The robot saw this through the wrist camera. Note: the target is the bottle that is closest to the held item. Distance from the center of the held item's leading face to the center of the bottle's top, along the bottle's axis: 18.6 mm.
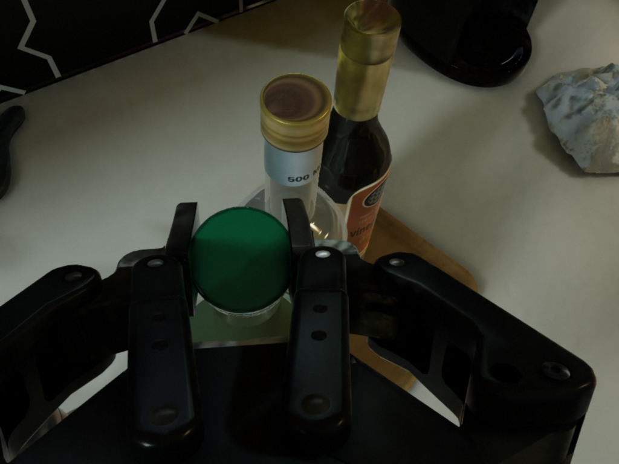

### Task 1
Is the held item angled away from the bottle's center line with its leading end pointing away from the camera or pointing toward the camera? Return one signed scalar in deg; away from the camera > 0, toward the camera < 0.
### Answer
20
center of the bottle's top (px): (246, 293)
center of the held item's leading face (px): (243, 269)
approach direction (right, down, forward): [-0.06, 0.52, 0.85]
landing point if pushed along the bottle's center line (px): (245, 293)
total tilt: 20°
